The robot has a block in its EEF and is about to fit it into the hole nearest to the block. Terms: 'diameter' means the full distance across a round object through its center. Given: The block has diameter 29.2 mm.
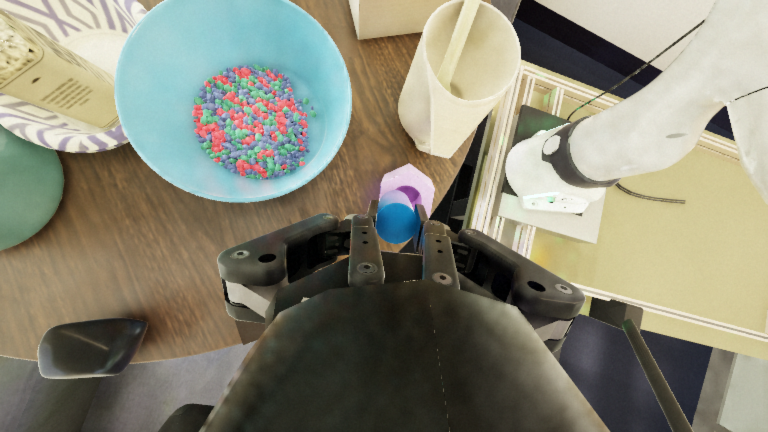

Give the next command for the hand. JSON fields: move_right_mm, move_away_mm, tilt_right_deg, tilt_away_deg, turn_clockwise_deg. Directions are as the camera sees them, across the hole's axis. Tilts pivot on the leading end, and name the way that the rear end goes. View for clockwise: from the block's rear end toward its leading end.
{"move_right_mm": 10.0, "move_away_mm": -4.3, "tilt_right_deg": -4, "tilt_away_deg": 8, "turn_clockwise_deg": 0}

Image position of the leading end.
(394, 205)

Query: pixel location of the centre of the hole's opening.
(405, 201)

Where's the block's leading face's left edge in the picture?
(378, 204)

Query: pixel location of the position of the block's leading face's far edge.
(393, 220)

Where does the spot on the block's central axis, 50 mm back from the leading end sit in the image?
(395, 220)

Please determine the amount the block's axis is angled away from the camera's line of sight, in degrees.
12°

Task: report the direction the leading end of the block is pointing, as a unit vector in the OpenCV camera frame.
[0.03, -0.26, 0.97]

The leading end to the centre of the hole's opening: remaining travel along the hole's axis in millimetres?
Unclear at this size: about 0 to 15 mm. A closer look would help.

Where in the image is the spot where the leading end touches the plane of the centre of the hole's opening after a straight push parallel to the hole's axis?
(394, 204)

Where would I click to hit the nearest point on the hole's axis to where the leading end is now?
(405, 202)

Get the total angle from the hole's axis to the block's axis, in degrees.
8°
